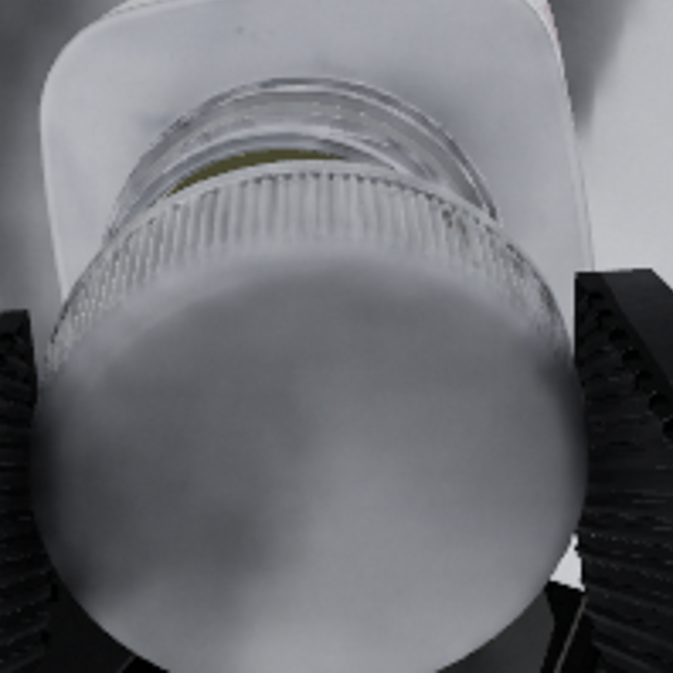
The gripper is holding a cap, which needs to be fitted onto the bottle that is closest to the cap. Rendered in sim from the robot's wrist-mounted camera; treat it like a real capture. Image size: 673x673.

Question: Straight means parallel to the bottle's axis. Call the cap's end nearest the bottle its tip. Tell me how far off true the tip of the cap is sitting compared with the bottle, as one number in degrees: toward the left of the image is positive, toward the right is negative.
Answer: 11°
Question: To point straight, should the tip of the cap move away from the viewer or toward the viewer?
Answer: away
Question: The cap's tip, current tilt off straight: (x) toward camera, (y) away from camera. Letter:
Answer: x
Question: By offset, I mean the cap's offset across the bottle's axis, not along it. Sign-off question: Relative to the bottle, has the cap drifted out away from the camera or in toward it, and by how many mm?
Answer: In toward the camera, 3.9 mm
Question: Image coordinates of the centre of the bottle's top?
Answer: (285, 325)
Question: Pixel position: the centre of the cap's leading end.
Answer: (311, 394)
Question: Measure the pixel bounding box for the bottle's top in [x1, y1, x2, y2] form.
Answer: [93, 134, 481, 512]
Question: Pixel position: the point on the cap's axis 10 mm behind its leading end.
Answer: (313, 479)
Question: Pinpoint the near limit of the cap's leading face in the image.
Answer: (405, 171)
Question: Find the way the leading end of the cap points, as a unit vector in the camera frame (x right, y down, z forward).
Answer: [-0.07, -0.36, 0.93]
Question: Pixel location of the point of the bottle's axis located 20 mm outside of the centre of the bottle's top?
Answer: (252, 407)
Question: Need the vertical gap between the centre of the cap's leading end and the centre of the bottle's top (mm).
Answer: 23.2
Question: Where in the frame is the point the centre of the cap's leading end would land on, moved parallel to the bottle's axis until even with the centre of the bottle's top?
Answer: (341, 301)
